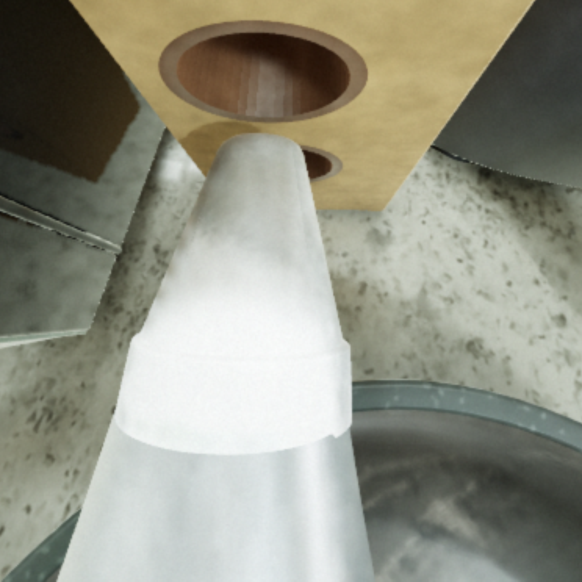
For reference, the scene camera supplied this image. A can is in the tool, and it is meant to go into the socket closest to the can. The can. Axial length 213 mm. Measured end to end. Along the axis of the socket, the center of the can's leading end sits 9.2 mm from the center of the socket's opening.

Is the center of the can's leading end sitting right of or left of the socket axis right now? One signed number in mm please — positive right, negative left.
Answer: 1

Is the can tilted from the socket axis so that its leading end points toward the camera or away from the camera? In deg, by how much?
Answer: Toward, 6°

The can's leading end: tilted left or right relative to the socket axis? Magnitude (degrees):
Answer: Right, 1°

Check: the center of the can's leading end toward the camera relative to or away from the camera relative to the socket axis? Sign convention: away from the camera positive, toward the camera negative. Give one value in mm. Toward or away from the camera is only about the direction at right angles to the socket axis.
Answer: 10

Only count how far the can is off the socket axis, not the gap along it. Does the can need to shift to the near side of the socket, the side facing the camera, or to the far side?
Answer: near
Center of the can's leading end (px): (262, 140)
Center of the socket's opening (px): (263, 81)
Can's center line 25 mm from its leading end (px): (251, 264)
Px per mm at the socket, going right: 4.7
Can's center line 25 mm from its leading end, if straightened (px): (253, 263)
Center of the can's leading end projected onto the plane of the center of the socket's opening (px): (265, 104)
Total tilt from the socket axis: 6°
